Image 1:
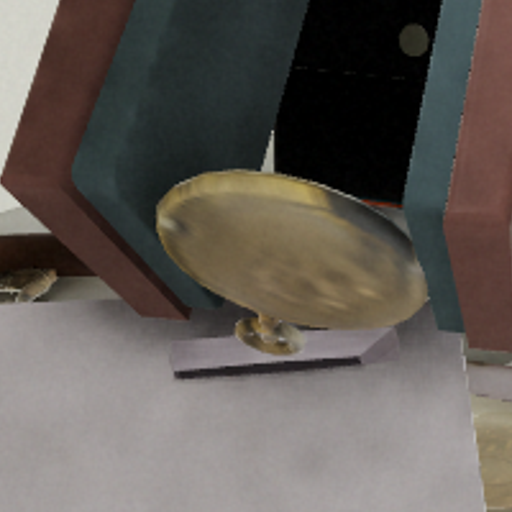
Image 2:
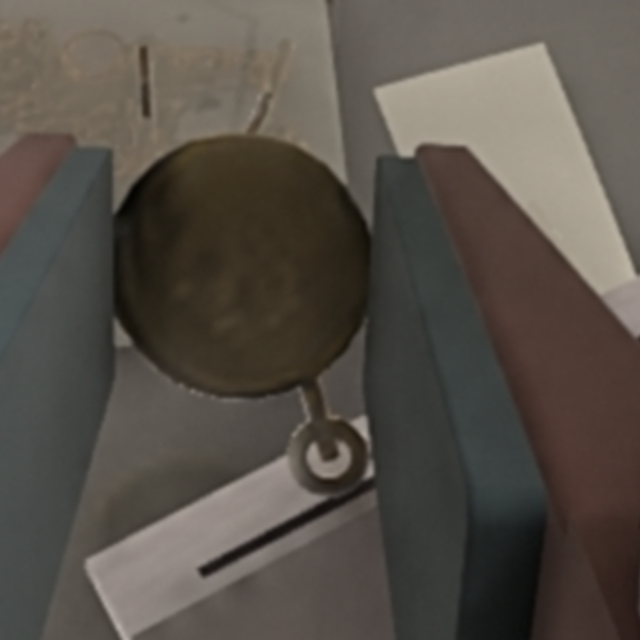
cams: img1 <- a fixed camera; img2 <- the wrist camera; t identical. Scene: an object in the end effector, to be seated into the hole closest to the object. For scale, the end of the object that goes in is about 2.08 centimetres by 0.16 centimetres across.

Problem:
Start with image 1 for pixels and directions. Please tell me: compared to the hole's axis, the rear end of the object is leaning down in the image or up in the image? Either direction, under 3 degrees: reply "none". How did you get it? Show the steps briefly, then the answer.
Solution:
Leading end at [267, 348]
30 mm back along its center line: [319, 205]
If it were straight, that would be at [309, 266]
The difference has a component of 63.6 px up in the image
At about 14.32 px/mm, that's 63.6 / 14.32 = 4.4 mm
Its rear end leans asin(4.4 / 30) = 8° that way, so its leading end points down in the image
Final answer: Up
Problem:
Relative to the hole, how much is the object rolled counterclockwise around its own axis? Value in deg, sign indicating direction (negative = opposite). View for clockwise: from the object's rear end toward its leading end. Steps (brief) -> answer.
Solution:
Across its leading end, its midline runs from [239, 341] to [294, 355]
Matched to the hole, that would run from [238, 350] to [294, 346]
So it's rolled about 20° clockwise
Final answer: -20
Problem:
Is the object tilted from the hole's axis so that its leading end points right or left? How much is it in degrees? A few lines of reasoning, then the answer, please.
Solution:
Leading end at [267, 348]
30 mm back along its center line: [319, 205]
If it were straight, that would be at [309, 266]
The difference has a component of 8.2 px right
At about 15.34 px/mm, that's 8.2 / 15.34 = 0.5 mm
Its rear end leans asin(0.5 / 30) = 1° that way, so its leading end points left
Final answer: 1 degree left
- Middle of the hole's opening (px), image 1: [291, 351]
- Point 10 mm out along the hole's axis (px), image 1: [304, 332]
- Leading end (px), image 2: [344, 491]
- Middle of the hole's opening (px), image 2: [320, 509]
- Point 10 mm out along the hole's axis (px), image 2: [270, 401]
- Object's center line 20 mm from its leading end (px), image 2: [244, 278]
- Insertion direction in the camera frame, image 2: [0.40, 0.87, 0.30]
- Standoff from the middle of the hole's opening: 0.5 mm
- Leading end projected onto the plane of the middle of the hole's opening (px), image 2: [347, 497]
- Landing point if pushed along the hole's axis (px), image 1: [266, 349]
